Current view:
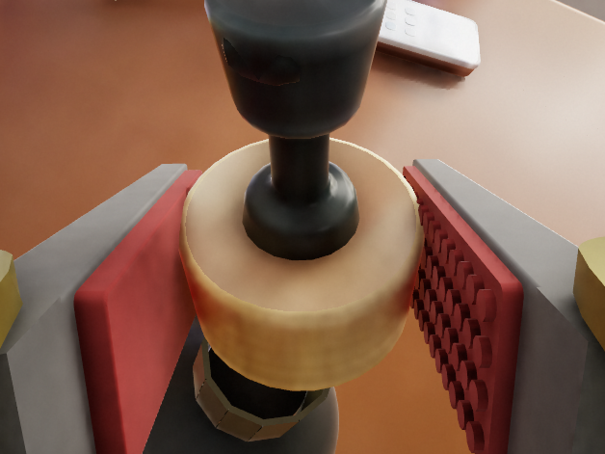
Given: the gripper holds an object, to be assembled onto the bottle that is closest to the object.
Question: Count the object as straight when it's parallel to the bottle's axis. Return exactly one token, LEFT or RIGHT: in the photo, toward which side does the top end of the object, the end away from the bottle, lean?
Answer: LEFT

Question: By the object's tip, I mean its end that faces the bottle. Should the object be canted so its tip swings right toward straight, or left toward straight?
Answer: Left

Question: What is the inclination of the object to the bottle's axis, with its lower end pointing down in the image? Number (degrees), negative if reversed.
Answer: 10

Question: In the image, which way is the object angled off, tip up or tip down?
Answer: Tip down

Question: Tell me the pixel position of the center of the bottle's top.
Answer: [270, 354]

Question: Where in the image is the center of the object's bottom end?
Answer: [302, 296]

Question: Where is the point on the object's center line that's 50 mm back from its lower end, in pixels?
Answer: [297, 50]

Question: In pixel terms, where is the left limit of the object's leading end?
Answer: [197, 300]

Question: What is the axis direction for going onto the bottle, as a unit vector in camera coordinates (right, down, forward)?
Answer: [-0.27, 0.48, 0.83]

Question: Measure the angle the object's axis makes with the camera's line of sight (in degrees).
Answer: 34°

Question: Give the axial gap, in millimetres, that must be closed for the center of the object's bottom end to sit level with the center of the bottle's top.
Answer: 34.5 mm

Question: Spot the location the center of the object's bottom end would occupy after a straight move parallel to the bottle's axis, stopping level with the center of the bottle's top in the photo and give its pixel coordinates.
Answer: [262, 355]

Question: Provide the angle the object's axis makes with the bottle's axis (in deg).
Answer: 19°
